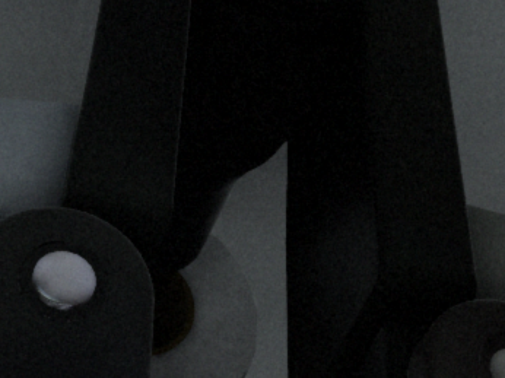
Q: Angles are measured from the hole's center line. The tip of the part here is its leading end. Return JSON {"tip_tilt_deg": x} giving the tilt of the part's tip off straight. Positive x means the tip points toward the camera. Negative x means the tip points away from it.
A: {"tip_tilt_deg": -7}

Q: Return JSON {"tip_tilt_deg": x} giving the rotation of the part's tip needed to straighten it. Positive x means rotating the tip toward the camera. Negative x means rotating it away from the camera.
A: {"tip_tilt_deg": 7}

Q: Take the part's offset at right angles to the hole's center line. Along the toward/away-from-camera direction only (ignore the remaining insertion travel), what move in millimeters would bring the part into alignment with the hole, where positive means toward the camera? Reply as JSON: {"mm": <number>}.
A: {"mm": 2.3}

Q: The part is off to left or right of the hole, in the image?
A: Left
